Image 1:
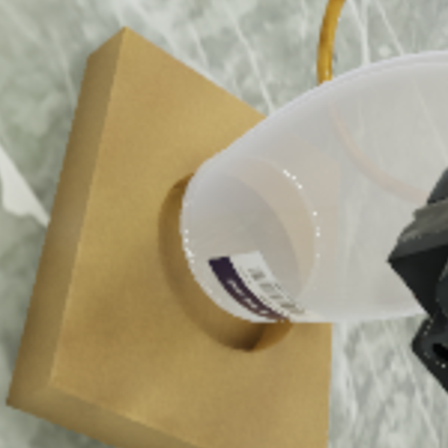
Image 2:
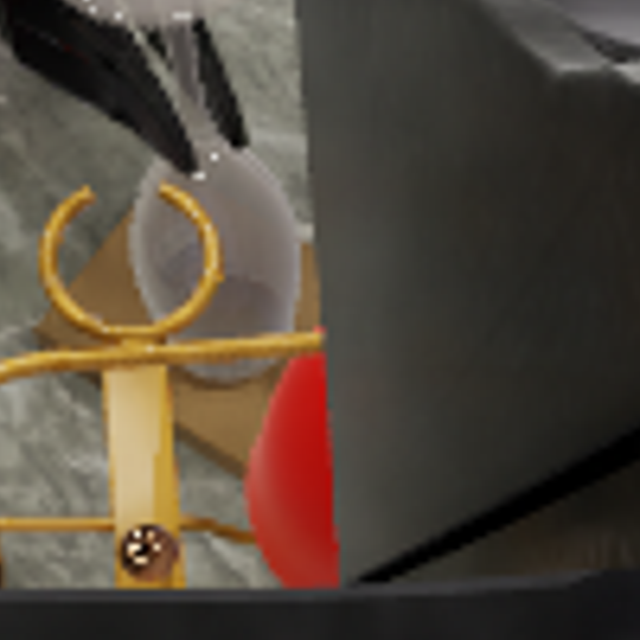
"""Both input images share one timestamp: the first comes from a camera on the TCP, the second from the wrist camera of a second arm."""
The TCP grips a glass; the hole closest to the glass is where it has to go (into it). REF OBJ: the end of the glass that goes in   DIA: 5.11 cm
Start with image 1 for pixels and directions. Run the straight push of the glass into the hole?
No. Swing the glass's rear end 5° up in the image and 10° away from the camera, pivoting on its leading end. Shift the glass 0.0035 m down in the image and 0.0036 m towards the camera. Then push it straight in.
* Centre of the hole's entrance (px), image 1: (232, 258)
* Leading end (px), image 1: (252, 234)
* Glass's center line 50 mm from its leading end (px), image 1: (379, 192)
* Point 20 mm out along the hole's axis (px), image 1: (282, 234)
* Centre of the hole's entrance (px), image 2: (217, 325)
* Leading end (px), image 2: (229, 325)
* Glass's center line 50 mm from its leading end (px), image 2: (217, 254)
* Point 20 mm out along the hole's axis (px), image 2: (219, 305)
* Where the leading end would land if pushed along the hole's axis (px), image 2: (228, 332)
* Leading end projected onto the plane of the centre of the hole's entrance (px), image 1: (234, 243)
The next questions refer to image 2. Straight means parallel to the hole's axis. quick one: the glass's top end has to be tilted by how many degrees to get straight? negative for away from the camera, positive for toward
+8°
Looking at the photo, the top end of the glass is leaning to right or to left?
left
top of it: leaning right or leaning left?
left
